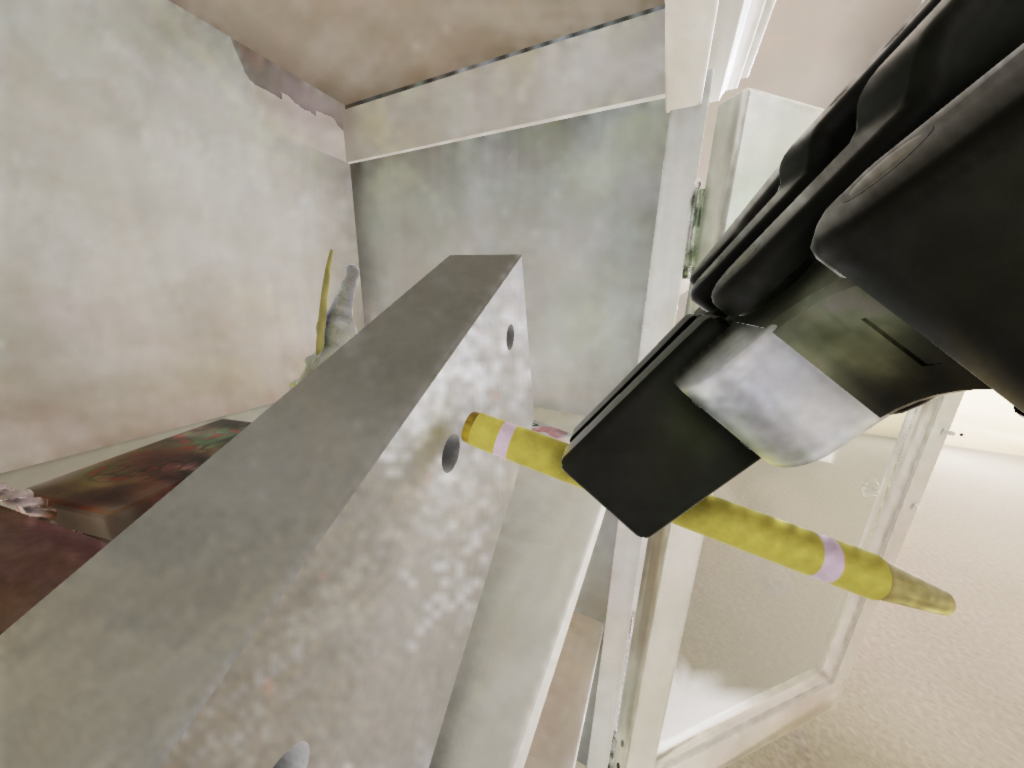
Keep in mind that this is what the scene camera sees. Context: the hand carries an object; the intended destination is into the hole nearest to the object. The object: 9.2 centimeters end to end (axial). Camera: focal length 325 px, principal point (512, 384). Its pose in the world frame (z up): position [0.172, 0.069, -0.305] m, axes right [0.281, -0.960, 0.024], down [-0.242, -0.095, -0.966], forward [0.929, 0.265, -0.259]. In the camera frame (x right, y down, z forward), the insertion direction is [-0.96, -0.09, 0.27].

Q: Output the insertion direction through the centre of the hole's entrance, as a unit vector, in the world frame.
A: [0.00, 1.00, 0.00]
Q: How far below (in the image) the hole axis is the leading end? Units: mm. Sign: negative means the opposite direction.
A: -6.9
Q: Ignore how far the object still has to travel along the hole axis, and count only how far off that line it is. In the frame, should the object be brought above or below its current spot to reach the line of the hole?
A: Below
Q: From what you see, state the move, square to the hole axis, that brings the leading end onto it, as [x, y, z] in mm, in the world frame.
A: [-0.1, 0.0, -7.6]
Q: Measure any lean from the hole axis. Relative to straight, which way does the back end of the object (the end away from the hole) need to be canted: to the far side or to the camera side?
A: Camera side
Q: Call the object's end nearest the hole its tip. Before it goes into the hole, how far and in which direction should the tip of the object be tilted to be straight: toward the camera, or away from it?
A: 5° away from the camera
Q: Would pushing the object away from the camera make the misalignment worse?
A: No
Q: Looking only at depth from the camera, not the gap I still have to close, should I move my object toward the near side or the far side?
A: Toward the far side.
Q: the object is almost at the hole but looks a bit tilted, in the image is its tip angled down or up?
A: its tip is angled up.
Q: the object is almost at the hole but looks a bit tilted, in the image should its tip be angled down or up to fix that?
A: its tip should be angled down.
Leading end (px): (467, 425)
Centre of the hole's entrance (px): (451, 453)
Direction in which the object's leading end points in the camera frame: [-0.93, -0.31, 0.22]
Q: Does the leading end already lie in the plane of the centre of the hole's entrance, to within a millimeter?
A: No
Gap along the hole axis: 4.4 mm
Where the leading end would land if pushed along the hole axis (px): (450, 423)
